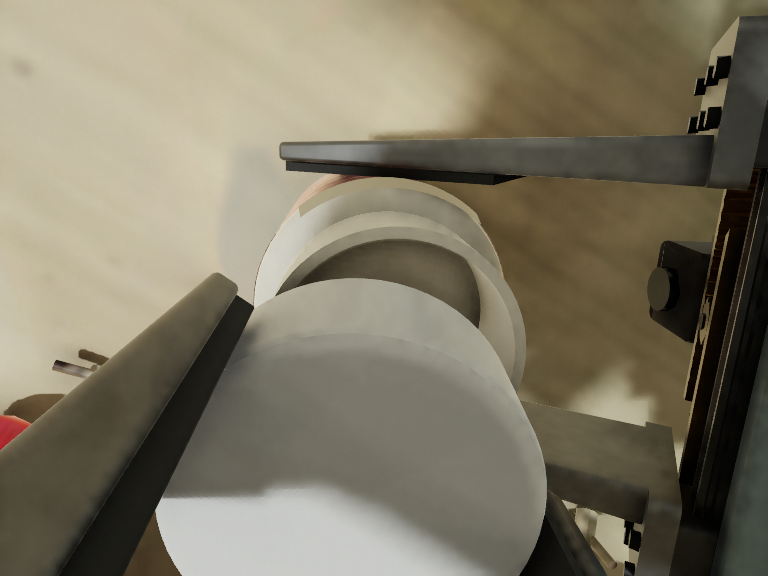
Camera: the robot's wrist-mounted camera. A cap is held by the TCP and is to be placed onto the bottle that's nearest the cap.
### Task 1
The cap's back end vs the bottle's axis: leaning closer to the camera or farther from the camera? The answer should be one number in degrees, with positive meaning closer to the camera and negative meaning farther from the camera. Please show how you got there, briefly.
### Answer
If it were straight, the cap would be seen about 30° from end-on
It's seen about 33° from end-on
Its back end leans 33 - 30 = 3° farther from the camera, so its leading end points closer to the camera
=> -3

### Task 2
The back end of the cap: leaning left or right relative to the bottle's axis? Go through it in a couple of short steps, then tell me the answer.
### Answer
Leading end at (356, 429)
10 mm back along its center line: (353, 467)
If it were straight, that would be at (358, 463)
The difference has a component of 5.4 px left
At about 6.78 px/mm, that's 5.4 / 6.78 = 0.8 mm
Its back end leans asin(0.8 / 10) = 5° that way, so its leading end points right
=> Left

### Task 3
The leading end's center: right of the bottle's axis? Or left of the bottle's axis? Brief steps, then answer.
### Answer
Leading end at (356, 429), bottle at (395, 360)
Gap along the axis ≈ 6.3 mm
Pushed straight on, it lands at (354, 410)
Its miss has a component of 48.2 px left
Scale that way ≈ 5.74 px/mm
Offset = 48.2 / 5.74 = 8.4 mm
=> Left

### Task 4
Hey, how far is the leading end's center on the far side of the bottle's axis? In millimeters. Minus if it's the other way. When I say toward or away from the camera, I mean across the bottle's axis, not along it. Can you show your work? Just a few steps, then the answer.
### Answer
Leading end at (356, 429), bottle at (395, 360)
Gap along the axis ≈ 6.3 mm
Pushed straight on, it lands at (354, 410)
Its miss has a component of 43.1 px farther from the camera
Scale that way ≈ 5.25 px/mm
Offset = 43.1 / 5.25 = 8.2 mm
=> 8.2

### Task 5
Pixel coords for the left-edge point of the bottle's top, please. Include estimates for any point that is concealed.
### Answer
(259, 383)

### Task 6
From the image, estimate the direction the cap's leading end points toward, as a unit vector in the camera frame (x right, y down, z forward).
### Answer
[-0.02, -0.32, 0.95]

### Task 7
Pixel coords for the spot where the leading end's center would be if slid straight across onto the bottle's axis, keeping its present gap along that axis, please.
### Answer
(399, 375)
